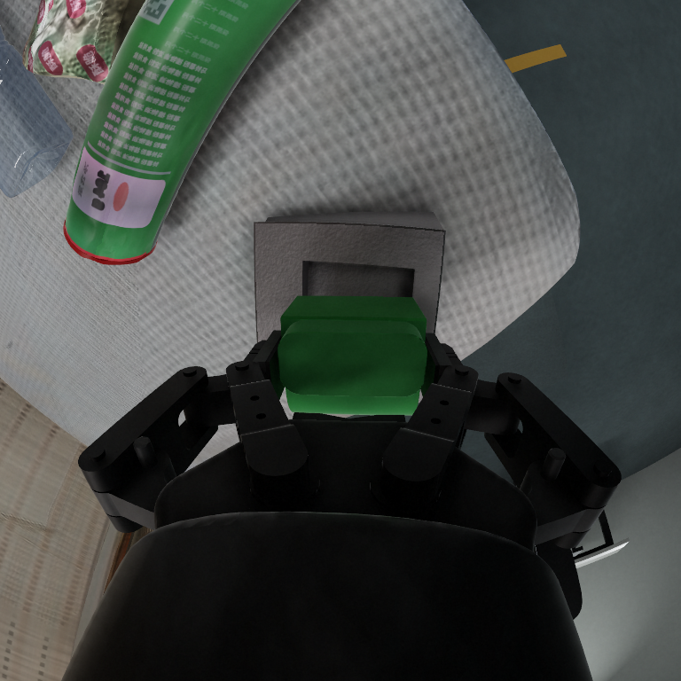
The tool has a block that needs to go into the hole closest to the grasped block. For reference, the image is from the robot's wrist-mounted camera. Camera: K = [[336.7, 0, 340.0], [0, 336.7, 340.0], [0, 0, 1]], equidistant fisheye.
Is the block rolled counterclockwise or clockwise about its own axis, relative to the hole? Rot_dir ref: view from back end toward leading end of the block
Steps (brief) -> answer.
Across its leading end, its midline runs from (299, 347) to (409, 349)
Matched to the hole, that would run from (299, 345) to (409, 351)
So it's rolled about 2° counterclockwise
Final answer: counterclockwise
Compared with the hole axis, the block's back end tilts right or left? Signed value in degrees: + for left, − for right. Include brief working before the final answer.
Leading end at (354, 348)
50 mm back along its center line: (351, 394)
If it were straight, that would be at (329, 391)
The difference has a component of 21.6 px right
At about 2.4 px/mm, that's 21.6 / 2.4 = 9.0 mm
Its back end leans asin(9.0 / 50) = 10° that way, so its leading end points left
Final answer: -10
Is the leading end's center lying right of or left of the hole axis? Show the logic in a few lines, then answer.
Leading end at (354, 348), hole at (354, 316)
Gap along the axis ≈ 11.7 mm
Pushed straight in, it lands at (358, 341)
Its miss has a component of 4.4 px right
Scale that way ≈ 1.73 px/mm
Offset = 4.4 / 1.73 = 2.5 mm
Final answer: right
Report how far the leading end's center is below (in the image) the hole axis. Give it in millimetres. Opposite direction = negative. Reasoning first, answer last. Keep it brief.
Leading end at (354, 348), hole at (354, 316)
Gap along the axis ≈ 11.7 mm
Pushed straight in, it lands at (358, 341)
Its miss has a component of 24.2 px down in the image
Scale that way ≈ 1.68 px/mm
Offset = 24.2 / 1.68 = 14.4 mm
Final answer: 14.4
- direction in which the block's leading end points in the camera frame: [0.06, -0.35, 0.93]
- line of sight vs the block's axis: 22°
